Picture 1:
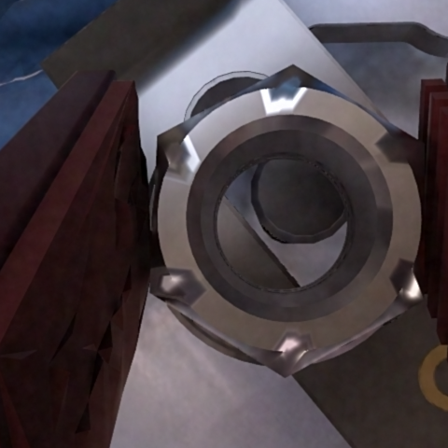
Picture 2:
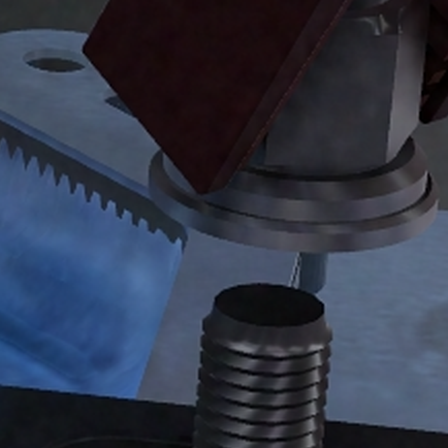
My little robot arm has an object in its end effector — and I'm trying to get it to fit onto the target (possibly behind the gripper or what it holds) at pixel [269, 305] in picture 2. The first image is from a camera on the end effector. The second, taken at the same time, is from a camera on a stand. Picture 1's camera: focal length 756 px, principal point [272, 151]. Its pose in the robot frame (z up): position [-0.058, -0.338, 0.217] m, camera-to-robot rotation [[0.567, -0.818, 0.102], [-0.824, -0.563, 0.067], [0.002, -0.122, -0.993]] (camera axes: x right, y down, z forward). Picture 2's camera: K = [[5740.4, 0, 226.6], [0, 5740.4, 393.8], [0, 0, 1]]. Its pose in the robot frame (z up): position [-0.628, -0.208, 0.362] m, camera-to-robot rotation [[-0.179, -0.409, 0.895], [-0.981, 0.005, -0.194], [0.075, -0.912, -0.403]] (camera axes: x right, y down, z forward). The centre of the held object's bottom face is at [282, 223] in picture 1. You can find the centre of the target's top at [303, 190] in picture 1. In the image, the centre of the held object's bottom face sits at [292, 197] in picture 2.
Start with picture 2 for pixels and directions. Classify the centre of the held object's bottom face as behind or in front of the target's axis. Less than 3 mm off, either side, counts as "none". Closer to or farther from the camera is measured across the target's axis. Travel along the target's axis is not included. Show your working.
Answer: Lower end at [292, 197], target at [269, 305]
Gap along the axis ≈ 15.5 mm
Pushed straight on, it lands at [281, 326]
Its miss has a component of 20.0 px toward the viewer
Scale that way ≈ 3.49 px/mm
Offset = 20.0 / 3.49 = 5.7 mm
Final answer: In front
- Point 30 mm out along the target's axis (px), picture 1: [316, 168]
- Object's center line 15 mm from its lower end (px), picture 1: [286, 220]
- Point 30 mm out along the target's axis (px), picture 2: [290, 54]
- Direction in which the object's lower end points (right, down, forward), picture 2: [-0.08, 0.91, 0.40]
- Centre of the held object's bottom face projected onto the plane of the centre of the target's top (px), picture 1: [280, 226]
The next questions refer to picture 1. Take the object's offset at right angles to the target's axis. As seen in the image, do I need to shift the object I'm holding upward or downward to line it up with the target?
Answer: upward
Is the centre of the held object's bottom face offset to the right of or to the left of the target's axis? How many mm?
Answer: Left, 3.2 mm
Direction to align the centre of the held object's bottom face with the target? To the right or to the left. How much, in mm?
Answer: Right, 3.2 mm
